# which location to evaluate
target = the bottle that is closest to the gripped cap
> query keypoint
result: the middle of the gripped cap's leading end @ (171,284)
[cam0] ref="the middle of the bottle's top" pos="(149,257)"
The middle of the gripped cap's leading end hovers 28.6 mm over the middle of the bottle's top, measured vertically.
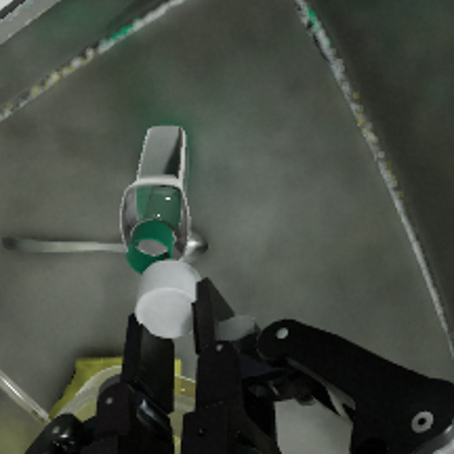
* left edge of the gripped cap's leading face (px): (140,280)
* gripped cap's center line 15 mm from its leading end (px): (168,309)
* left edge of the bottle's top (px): (126,254)
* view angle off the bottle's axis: 34°
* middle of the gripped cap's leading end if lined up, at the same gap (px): (142,297)
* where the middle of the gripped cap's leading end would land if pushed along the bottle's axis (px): (174,245)
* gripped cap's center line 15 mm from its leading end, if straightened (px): (168,310)
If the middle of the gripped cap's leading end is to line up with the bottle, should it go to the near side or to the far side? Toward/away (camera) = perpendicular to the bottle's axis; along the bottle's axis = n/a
far side
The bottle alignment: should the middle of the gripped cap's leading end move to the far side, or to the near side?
far side
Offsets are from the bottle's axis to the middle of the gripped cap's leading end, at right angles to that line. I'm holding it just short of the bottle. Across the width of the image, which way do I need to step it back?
To the left.
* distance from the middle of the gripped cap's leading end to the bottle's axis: 13 mm
